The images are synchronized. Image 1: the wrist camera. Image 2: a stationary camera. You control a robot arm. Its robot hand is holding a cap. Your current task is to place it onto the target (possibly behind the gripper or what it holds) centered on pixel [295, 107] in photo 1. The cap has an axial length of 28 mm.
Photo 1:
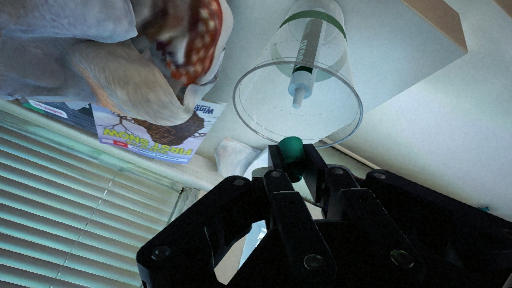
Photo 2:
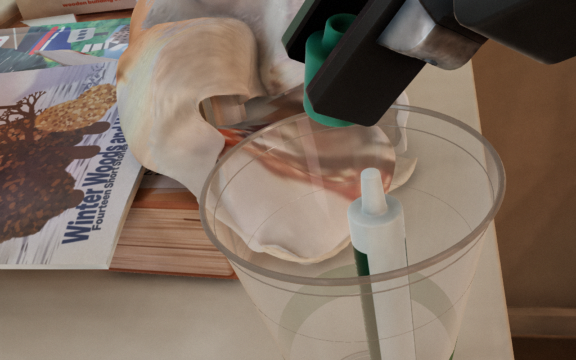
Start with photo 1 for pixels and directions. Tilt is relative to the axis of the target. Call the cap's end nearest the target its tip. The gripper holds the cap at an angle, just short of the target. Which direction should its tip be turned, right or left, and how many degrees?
Right, 15 degrees

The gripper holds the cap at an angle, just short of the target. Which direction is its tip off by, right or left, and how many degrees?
Left, 15 degrees

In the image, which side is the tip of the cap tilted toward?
Left

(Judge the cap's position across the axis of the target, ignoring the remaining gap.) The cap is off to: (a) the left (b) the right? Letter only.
b

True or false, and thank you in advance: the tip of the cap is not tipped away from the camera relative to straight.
False

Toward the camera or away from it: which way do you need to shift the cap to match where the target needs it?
Toward

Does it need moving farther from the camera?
No.

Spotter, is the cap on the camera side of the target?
No
